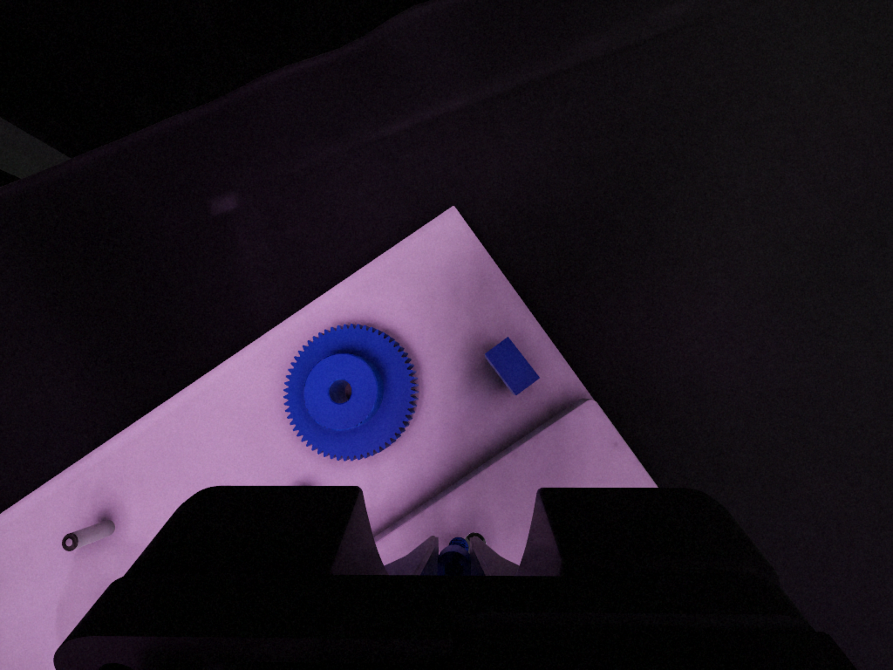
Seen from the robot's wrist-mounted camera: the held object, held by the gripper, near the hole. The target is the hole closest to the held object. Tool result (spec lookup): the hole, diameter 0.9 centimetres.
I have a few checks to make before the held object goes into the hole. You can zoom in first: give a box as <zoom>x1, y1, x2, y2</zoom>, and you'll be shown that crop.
<zoom>410, 500, 520, 610</zoom>
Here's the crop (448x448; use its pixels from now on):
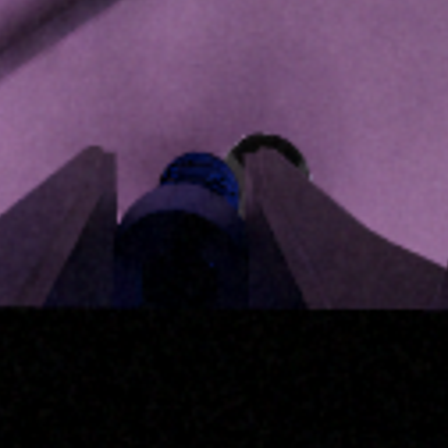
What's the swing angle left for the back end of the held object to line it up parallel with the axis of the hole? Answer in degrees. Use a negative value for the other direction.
-1
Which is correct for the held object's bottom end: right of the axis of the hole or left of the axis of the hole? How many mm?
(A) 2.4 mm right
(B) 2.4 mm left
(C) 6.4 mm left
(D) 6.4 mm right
C
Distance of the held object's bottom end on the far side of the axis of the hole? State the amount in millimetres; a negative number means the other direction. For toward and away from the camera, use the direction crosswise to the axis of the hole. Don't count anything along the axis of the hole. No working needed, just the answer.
-0.2
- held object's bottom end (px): [198, 195]
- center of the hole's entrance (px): [265, 181]
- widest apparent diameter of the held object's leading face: 92 px
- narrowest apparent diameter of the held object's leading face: 83 px
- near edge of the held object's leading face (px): [204, 150]
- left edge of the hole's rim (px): [220, 173]
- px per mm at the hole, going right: 9.9
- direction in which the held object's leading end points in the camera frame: [0.10, 0.22, 0.97]
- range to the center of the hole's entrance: 19.0 cm
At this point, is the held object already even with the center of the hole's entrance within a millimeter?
no
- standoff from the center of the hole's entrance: 6.9 mm
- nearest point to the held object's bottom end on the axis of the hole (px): [263, 209]
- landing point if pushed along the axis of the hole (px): [203, 168]
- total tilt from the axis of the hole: 5 deg
